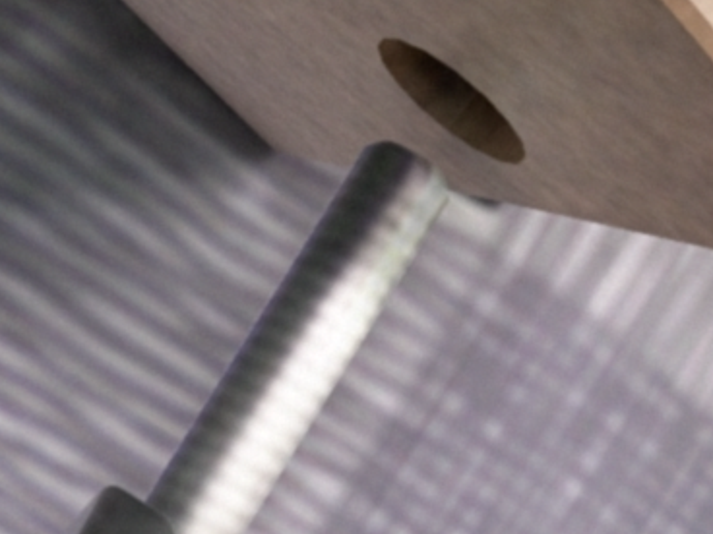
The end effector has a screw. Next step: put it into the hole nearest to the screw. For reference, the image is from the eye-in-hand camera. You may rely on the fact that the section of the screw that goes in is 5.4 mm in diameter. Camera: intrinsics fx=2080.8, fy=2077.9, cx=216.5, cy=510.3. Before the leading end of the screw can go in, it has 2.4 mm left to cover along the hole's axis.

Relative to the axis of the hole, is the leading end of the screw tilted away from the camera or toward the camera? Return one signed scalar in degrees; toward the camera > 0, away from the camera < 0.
1
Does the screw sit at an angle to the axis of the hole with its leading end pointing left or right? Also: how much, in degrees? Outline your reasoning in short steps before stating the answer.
Leading end at [413, 161]
20 mm back along its center line: [220, 473]
If it were straight, that would be at [181, 445]
The difference has a component of 48.2 px right
At about 18.53 px/mm, that's 48.2 / 18.53 = 2.6 mm
Its rear end leans asin(2.6 / 20) = 7° that way, so its leading end points left
Answer: Left, 7 deg
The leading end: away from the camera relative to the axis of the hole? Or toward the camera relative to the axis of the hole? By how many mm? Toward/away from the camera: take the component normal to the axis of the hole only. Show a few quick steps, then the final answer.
Leading end at [413, 161], hole at [451, 102]
Gap along the axis ≈ 2.4 mm
Pushed straight in, it lands at [440, 128]
Its miss has a component of 26.9 px away from the camera
Scale that way ≈ 5.04 px/mm
Offset = 26.9 / 5.04 = 5.3 mm
Answer: Away, 5.3 mm
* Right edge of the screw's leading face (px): [456, 188]
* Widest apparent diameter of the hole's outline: 186 px
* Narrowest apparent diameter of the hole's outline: 51 px
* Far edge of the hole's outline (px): [435, 121]
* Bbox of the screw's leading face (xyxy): [371, 133, 456, 189]
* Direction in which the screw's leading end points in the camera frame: [0.53, -0.85, 0.03]
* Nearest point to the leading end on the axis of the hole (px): [422, 136]
